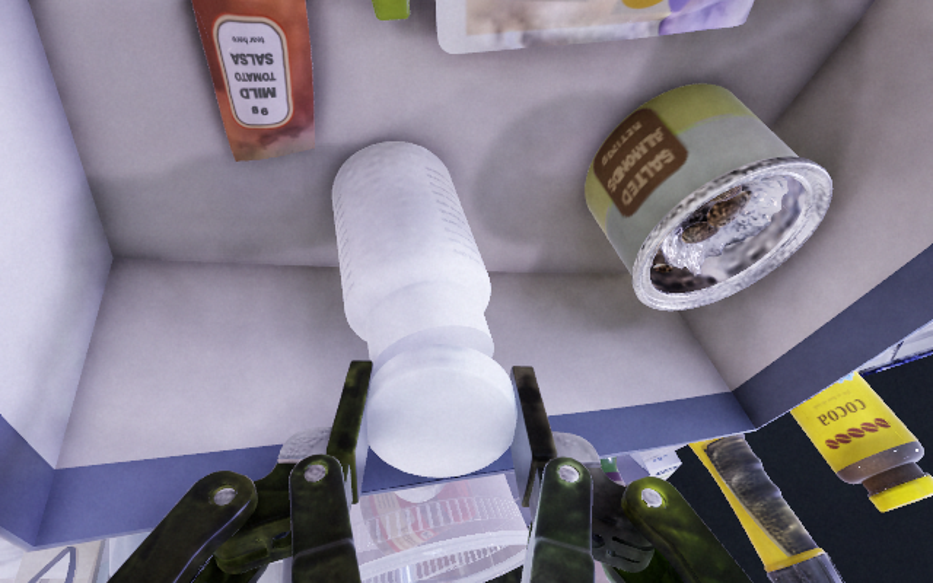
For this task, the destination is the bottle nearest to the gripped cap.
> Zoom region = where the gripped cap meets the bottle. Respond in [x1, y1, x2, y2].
[320, 240, 570, 490]
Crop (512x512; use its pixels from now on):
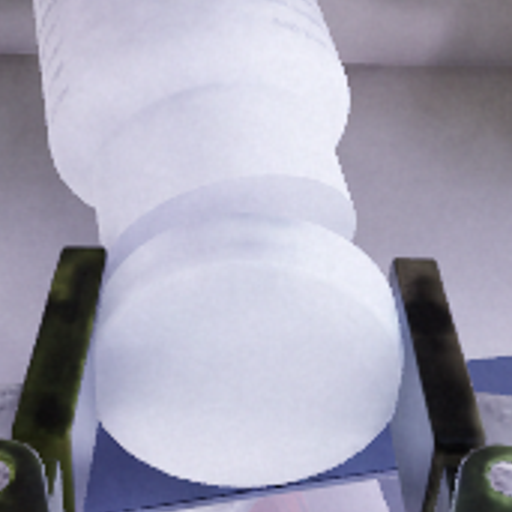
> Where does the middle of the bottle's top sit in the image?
(234, 252)
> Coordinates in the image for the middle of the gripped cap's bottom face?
(247, 330)
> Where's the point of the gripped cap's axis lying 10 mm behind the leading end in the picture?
(247, 379)
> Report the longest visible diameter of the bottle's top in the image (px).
257 px
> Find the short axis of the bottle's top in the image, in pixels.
130 px
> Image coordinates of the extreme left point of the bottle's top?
(108, 285)
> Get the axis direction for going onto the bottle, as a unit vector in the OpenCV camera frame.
[-0.25, -0.75, 0.61]
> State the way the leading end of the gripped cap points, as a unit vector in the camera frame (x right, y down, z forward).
[-0.04, -0.52, 0.85]
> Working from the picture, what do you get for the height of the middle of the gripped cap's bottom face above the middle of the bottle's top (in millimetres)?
11.5 mm
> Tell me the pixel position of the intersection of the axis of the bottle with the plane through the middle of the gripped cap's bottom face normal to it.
(250, 316)
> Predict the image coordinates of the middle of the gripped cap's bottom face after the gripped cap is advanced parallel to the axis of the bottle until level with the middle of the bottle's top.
(232, 267)
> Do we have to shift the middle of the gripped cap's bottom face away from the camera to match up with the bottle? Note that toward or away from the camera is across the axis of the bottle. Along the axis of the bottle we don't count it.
No
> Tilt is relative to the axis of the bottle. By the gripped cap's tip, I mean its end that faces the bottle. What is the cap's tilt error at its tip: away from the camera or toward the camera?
The tip is off by 20° away from the camera.
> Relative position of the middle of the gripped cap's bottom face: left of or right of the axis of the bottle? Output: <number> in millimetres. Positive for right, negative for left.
-0.9
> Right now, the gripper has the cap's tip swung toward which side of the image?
Right
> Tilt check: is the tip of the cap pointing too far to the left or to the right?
right
